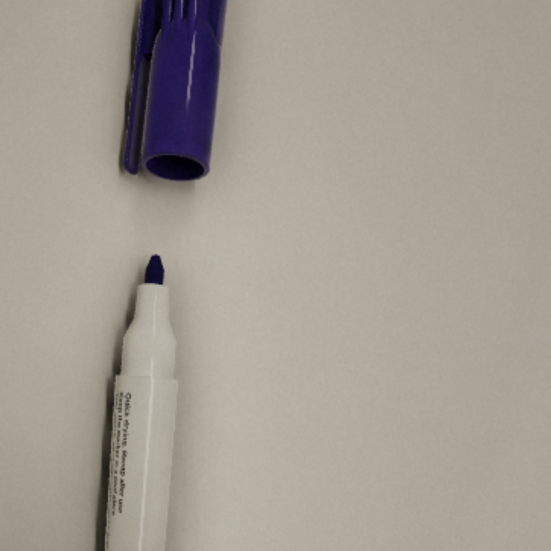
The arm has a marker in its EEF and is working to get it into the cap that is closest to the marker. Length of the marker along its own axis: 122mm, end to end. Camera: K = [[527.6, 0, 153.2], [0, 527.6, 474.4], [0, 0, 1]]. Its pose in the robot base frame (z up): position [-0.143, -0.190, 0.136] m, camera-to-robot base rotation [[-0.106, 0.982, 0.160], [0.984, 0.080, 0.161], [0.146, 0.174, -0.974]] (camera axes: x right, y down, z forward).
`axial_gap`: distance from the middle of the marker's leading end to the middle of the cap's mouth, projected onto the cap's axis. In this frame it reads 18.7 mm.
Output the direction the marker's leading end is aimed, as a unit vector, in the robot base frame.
[-1.00, -0.03, -0.03]
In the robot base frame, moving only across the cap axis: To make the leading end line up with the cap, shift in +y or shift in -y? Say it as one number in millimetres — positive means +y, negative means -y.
2.3
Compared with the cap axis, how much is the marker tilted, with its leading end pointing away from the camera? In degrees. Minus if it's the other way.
2
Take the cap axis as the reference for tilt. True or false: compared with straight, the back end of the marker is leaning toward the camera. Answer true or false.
true
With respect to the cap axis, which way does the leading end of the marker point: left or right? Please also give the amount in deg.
Left, 2°
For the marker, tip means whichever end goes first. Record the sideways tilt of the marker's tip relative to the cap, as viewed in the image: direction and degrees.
Left, 2°
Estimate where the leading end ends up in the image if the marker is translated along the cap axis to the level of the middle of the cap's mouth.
(164, 167)
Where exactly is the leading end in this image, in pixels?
(156, 254)
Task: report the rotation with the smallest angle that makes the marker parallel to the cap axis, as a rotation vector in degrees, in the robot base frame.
[0, 2, -1]
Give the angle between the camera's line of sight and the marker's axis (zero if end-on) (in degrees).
75°
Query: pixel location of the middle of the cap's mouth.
(175, 168)
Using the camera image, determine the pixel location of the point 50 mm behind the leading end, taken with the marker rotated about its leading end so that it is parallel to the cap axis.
(134, 465)
